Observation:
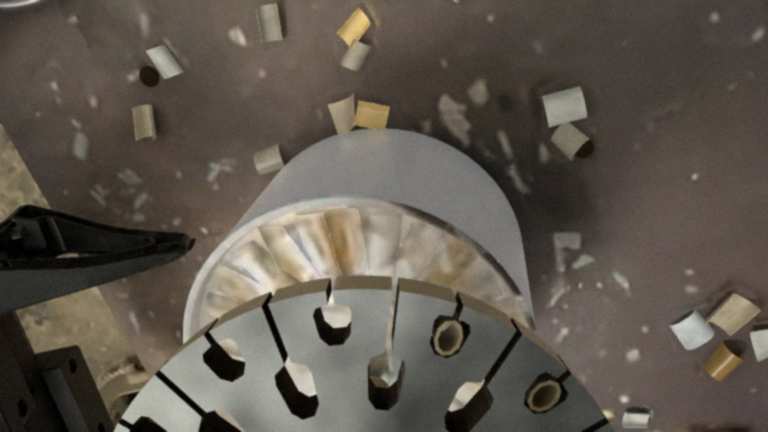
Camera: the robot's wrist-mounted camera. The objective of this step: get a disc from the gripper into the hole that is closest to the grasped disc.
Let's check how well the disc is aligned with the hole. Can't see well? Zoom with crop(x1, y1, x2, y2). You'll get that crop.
crop(280, 252, 460, 432)
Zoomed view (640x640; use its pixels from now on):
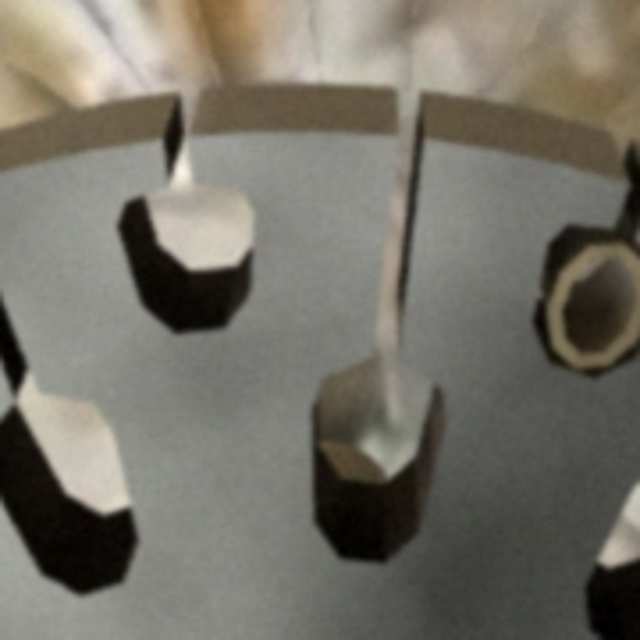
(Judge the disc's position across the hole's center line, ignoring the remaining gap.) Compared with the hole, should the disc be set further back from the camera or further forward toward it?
Further forward
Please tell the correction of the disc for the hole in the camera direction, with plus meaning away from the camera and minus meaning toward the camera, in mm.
-4 mm
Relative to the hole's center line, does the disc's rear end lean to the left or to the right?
right
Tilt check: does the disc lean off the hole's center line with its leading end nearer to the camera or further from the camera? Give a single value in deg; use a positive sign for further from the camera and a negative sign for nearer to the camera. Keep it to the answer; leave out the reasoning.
+16
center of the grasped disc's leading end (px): (328, 502)
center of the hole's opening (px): (274, 391)
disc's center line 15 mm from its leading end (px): (325, 568)
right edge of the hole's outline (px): (392, 421)
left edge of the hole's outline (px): (156, 361)
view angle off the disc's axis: 24°
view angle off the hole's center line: 37°
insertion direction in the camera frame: [0.12, -0.39, 0.91]
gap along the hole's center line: 10 mm
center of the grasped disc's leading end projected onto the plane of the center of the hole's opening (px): (342, 441)
